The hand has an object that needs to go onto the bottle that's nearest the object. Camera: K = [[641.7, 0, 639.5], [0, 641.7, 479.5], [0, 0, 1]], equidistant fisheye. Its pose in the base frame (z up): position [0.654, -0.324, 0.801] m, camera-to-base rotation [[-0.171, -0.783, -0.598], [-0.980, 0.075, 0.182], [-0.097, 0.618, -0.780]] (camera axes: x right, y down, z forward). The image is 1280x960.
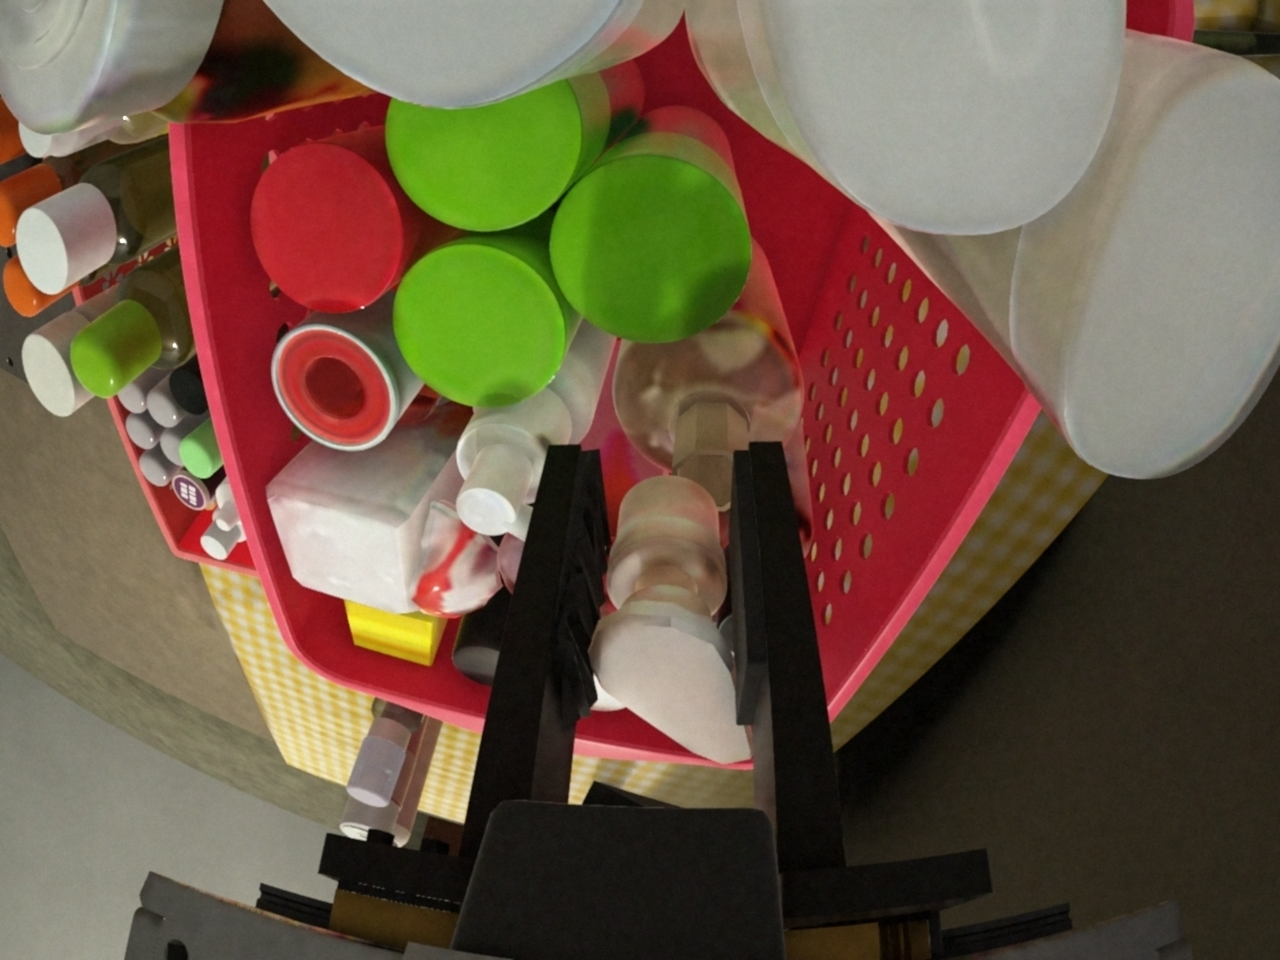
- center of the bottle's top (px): (710, 482)
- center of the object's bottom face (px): (668, 518)
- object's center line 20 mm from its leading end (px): (664, 570)
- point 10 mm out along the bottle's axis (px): (709, 509)
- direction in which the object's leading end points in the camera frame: [0.08, -0.51, 0.86]
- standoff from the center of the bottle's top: 7.7 mm
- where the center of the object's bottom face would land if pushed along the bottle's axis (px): (670, 497)

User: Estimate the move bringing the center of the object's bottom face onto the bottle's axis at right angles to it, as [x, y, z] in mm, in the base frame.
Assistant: [3.9, -10.3, 0.0]

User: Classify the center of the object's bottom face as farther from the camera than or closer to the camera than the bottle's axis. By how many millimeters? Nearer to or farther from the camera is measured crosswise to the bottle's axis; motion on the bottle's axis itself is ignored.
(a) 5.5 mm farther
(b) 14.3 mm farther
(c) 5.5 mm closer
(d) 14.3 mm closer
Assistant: a

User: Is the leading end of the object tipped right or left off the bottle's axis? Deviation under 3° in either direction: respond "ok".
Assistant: ok

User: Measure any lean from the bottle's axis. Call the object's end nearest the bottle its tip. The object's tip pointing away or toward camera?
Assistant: away

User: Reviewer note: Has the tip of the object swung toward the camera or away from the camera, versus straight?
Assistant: The tip has swung 8° away from the camera.

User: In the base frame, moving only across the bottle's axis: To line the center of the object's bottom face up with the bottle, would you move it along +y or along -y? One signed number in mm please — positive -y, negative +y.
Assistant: +10.3

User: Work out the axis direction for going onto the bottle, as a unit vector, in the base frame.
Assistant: [0.00, 0.00, -1.00]
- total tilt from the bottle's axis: 8°
